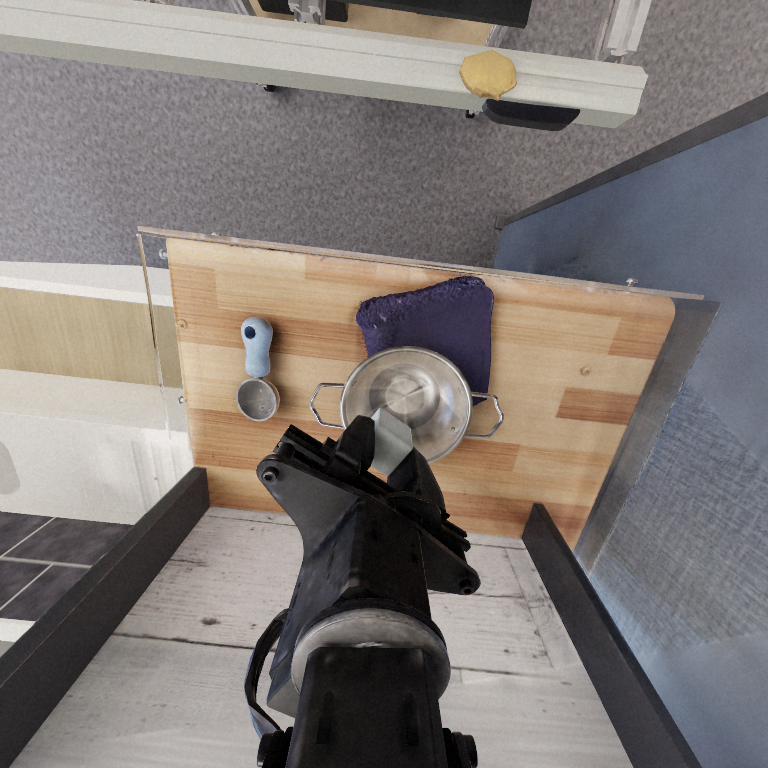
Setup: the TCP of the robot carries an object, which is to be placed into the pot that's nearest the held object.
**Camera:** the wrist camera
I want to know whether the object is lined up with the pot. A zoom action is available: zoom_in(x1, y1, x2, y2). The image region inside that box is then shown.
zoom_in(180, 240, 510, 570)
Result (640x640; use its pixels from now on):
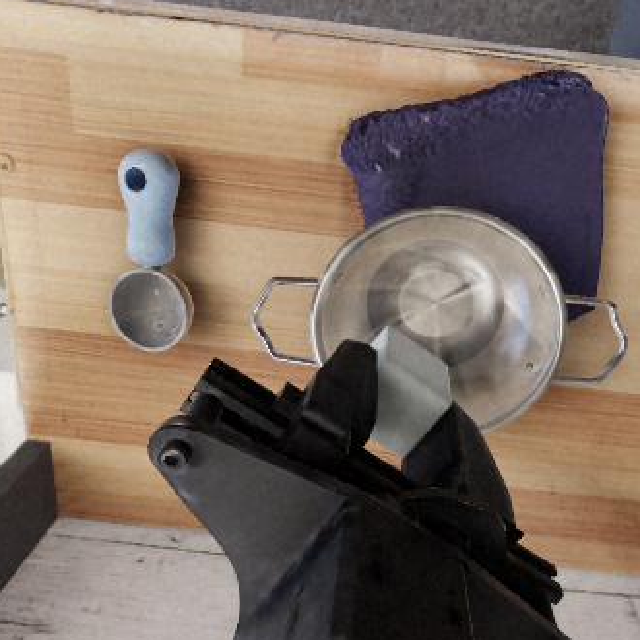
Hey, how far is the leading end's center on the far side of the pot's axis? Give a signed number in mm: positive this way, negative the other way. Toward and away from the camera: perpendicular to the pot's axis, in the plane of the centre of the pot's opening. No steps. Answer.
-3.8
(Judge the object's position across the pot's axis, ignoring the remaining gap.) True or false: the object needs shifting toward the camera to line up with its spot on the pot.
False
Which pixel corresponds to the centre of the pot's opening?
[438, 334]
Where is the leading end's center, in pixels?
[396, 370]
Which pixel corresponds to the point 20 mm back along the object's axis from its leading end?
[394, 403]
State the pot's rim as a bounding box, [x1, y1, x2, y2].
[320, 218, 557, 435]
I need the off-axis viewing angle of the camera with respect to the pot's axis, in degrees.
25.5°
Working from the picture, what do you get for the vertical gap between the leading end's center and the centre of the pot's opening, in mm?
34.1 mm
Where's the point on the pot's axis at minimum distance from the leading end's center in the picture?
[443, 379]
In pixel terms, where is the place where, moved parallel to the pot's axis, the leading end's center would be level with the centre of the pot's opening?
[397, 326]
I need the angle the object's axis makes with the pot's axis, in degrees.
0.7°
